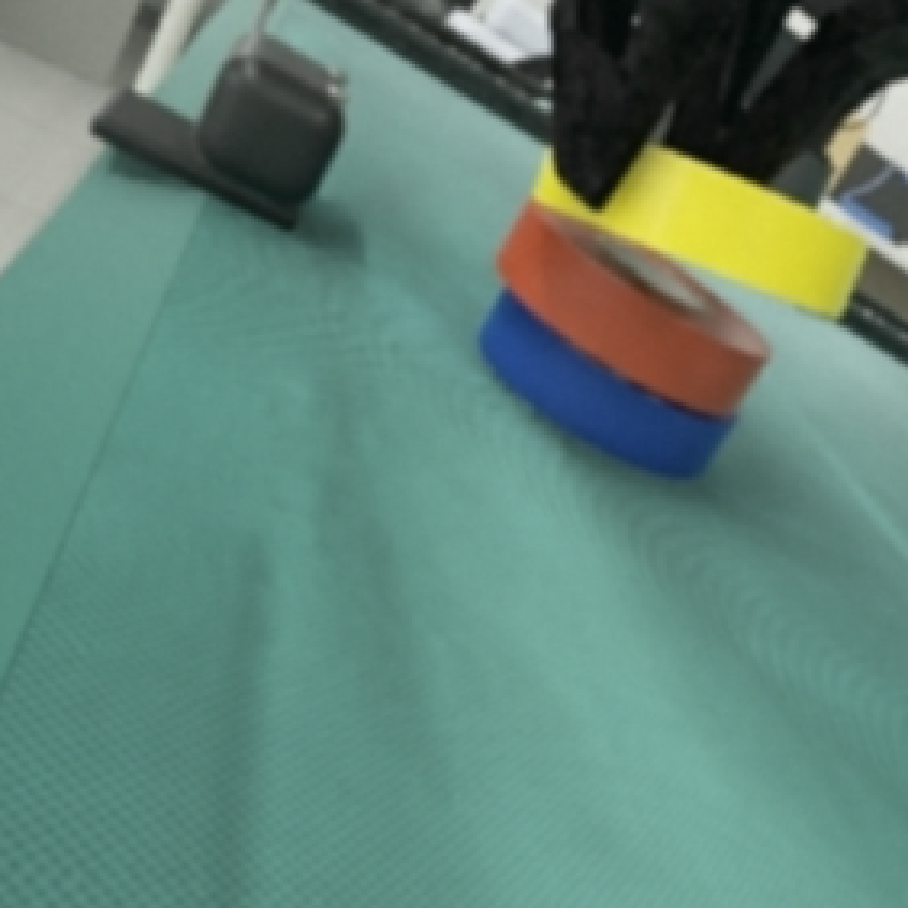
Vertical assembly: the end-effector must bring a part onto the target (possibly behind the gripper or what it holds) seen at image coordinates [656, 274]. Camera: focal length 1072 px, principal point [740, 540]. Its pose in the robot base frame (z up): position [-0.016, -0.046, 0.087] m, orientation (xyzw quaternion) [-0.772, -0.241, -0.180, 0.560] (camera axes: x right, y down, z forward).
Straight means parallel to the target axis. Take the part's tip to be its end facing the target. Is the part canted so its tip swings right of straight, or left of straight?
Right
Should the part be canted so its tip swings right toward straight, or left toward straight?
Left
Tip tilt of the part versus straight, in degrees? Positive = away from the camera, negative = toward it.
-7°
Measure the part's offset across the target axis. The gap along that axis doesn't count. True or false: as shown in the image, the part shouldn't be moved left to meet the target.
False
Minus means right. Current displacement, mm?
-5.2 mm
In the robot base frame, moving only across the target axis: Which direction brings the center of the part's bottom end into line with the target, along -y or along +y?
+y
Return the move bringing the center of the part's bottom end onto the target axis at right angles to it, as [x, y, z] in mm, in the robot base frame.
[-10.5, 27.8, 0.0]
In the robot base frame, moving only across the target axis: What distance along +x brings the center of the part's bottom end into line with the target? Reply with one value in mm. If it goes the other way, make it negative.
-10.5
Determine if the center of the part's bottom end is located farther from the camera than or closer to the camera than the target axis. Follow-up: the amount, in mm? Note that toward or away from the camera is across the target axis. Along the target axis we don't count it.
Hard to tell from this view: somewhere between 34.0 mm closer and 11.0 mm closer. A closer look or another angle would help.
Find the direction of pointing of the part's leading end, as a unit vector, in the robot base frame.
[0.23, -0.07, -0.97]
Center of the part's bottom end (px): [688, 261]
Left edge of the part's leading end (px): [533, 200]
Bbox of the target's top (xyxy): [529, 192, 772, 356]
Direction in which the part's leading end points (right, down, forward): [-0.36, 0.91, 0.23]
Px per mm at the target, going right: 3.8
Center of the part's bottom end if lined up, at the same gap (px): [678, 237]
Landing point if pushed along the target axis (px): [663, 301]
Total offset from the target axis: 29.7 mm
